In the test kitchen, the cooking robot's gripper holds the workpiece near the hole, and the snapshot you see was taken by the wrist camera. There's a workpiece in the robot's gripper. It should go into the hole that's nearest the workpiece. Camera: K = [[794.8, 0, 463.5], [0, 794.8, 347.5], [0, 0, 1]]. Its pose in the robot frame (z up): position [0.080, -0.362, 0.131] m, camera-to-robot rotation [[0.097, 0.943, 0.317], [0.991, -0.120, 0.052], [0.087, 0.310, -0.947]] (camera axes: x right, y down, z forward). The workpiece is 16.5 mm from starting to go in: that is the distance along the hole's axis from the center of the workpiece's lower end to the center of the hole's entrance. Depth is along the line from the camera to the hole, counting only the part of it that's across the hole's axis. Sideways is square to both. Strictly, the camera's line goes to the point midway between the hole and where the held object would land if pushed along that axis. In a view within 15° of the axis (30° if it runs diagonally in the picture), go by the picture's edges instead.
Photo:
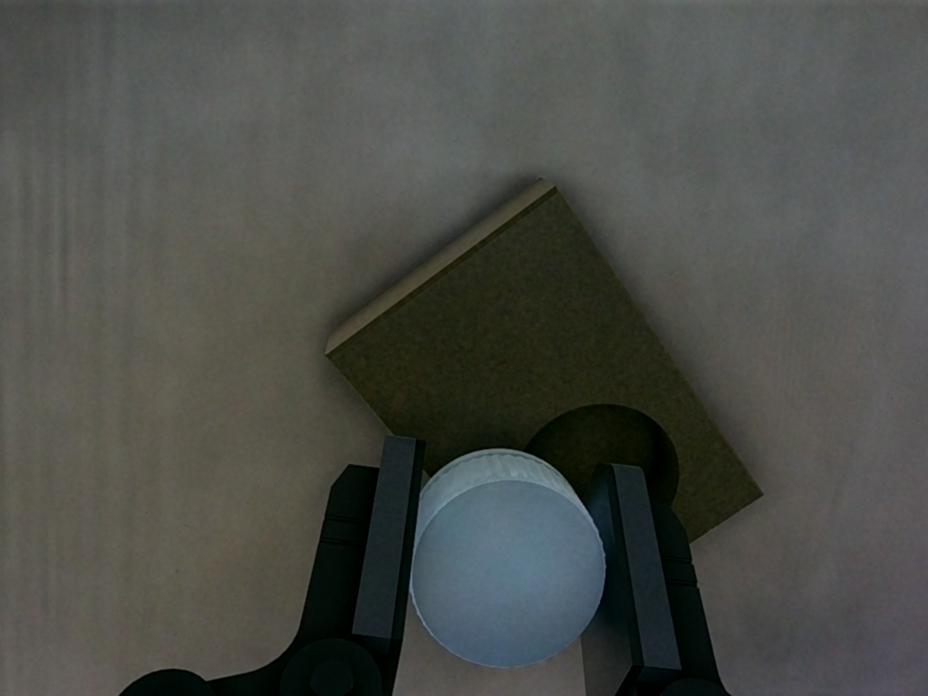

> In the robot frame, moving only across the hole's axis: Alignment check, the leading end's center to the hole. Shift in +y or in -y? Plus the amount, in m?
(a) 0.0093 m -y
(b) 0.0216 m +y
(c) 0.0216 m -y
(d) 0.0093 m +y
b

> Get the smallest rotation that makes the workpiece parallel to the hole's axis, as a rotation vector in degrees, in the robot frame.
[0, 13, 0]

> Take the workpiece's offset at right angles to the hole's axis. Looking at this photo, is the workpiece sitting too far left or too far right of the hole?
It's sitting too far left.

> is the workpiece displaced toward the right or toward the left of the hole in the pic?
toward the left

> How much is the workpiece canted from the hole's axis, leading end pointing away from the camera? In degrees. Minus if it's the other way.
12

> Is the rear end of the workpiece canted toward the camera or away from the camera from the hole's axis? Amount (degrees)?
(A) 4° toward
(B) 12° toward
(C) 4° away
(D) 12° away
B

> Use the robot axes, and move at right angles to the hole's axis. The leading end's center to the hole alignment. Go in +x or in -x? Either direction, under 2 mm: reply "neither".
neither

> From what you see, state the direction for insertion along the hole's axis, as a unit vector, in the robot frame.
[0.00, 0.00, -1.00]
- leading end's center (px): (496, 535)
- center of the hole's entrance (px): (597, 482)
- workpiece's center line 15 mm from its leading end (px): (506, 568)
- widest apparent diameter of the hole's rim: 169 px
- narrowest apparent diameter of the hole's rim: 147 px
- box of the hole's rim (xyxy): [514, 404, 679, 555]
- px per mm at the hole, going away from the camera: 4.5
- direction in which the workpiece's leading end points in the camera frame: [-0.06, -0.10, 0.99]
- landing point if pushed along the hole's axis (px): (486, 489)
